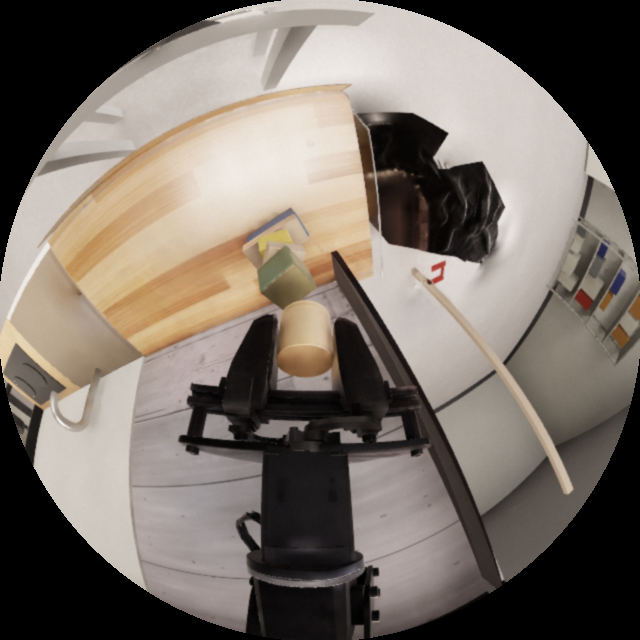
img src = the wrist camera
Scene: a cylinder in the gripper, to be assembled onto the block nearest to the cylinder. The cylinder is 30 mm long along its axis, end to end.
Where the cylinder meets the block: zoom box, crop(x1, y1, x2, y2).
crop(220, 210, 370, 360)
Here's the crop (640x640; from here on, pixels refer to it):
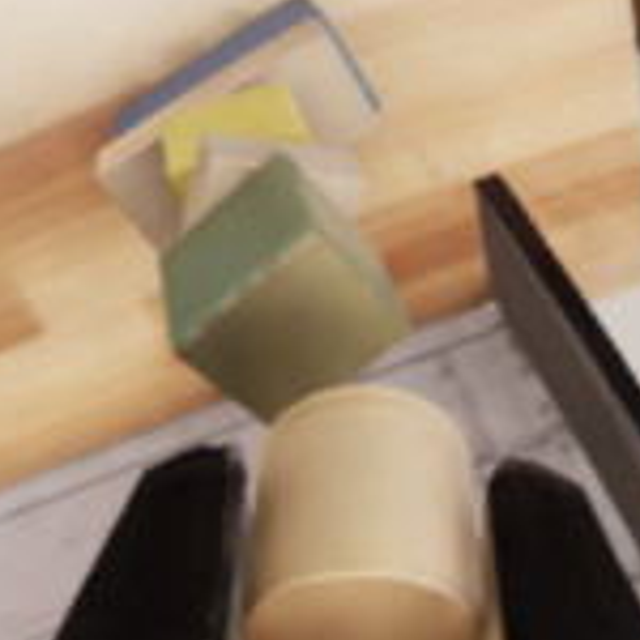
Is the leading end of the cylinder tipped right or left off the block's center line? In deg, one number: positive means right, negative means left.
15.2
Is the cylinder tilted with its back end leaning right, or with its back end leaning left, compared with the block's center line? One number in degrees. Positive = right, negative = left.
-15.2
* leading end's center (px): (365, 463)
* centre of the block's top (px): (296, 340)
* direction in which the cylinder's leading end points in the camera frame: [-0.03, -0.70, 0.71]
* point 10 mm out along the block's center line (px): (309, 378)
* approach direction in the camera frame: [-0.30, -0.67, 0.69]
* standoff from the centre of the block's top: 30.8 mm
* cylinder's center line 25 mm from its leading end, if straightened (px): (420, 606)
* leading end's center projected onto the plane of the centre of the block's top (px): (316, 334)
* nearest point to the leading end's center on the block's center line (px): (341, 471)
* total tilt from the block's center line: 15.5°
